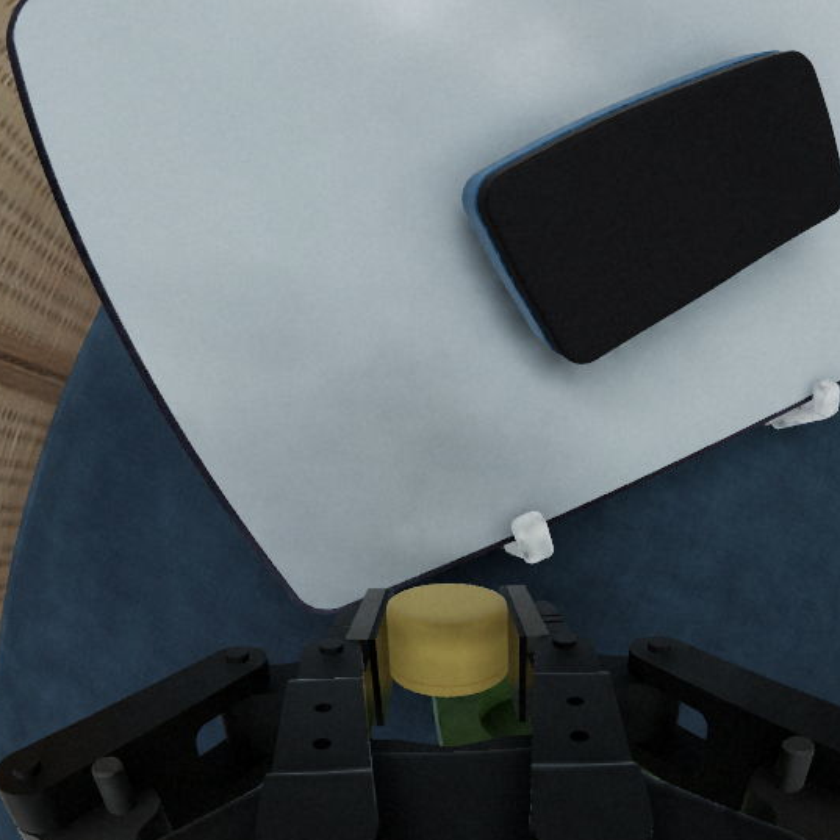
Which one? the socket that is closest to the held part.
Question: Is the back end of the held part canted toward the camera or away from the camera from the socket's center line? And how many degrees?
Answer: away, 14°
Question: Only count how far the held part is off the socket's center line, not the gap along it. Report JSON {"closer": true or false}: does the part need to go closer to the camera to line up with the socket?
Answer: {"closer": false}
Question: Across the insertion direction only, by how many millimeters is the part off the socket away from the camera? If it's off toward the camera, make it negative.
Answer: -9.3 mm
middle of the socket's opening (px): (533, 708)
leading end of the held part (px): (449, 667)
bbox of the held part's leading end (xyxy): [390, 642, 508, 697]
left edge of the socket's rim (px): (477, 708)
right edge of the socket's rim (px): (588, 707)
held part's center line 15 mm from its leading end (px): (447, 614)
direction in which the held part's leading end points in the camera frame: [0.00, 0.99, 0.10]
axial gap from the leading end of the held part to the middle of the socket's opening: 25.0 mm
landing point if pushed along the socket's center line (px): (452, 729)
